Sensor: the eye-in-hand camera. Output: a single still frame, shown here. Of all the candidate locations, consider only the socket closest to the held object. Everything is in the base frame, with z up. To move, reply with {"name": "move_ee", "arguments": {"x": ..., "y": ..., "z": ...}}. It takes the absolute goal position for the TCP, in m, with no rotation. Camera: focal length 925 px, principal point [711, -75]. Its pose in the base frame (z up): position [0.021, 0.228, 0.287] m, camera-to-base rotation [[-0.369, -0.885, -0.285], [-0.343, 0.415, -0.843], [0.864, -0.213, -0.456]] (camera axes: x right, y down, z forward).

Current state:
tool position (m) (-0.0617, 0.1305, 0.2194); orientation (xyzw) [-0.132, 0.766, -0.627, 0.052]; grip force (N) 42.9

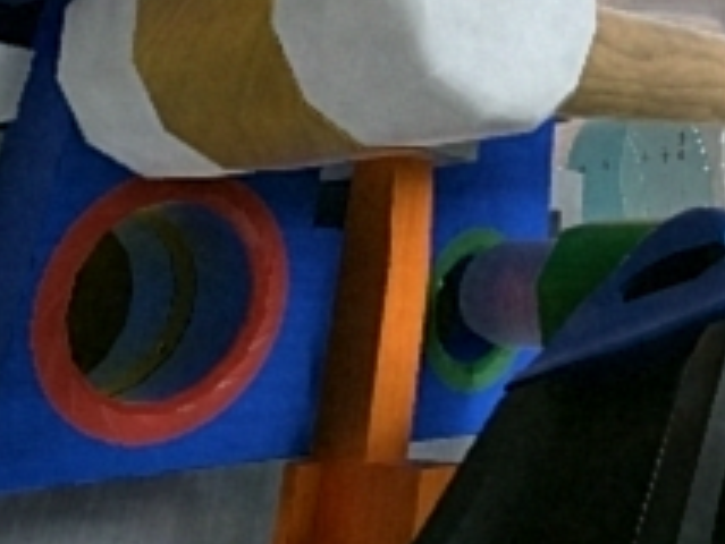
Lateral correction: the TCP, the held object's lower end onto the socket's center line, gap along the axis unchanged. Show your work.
Now at (-0.0617, 0.1305, 0.2194)
Move by (-0.0038, 0.0000, 0.0000)
x: -0.0617 - 0.0038 = -0.0655
y: 0.1305 + 0.0000 = 0.1305
z: 0.2194 + 0.0000 = 0.2194
So: {"name": "move_ee", "arguments": {"x": -0.0655, "y": 0.1305, "z": 0.2194}}
